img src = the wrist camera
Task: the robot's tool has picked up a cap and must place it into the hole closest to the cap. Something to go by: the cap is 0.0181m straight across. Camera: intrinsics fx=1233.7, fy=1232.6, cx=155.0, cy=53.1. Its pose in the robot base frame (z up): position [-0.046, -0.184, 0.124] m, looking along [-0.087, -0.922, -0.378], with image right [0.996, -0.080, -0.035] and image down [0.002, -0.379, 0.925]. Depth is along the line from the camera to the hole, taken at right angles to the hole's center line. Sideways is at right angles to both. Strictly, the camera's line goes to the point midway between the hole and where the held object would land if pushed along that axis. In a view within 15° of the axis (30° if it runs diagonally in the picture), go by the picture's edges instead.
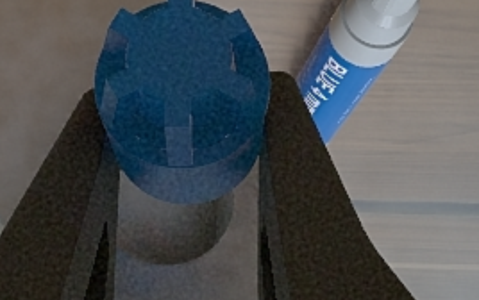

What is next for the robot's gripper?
Swing the cap's rear end 7 degrees right and 6 degrees to the far side, pivoting on its leading end. Then push it straight in.
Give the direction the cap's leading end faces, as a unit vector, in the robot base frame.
[-0.03, -1.00, -0.06]
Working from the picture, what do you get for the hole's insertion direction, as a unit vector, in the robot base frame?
[-0.18, -0.98, 0.00]
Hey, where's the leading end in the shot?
(186, 131)
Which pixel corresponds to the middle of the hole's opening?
(164, 195)
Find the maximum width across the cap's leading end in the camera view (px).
151
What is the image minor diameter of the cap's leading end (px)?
145
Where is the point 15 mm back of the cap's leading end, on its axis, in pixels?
(183, 94)
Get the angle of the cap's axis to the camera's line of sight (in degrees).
15
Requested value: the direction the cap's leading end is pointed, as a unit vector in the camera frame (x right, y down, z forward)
[0.05, 0.32, 0.95]
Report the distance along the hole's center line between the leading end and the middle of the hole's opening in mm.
27.6 mm
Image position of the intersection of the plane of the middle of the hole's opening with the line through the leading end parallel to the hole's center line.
(162, 193)
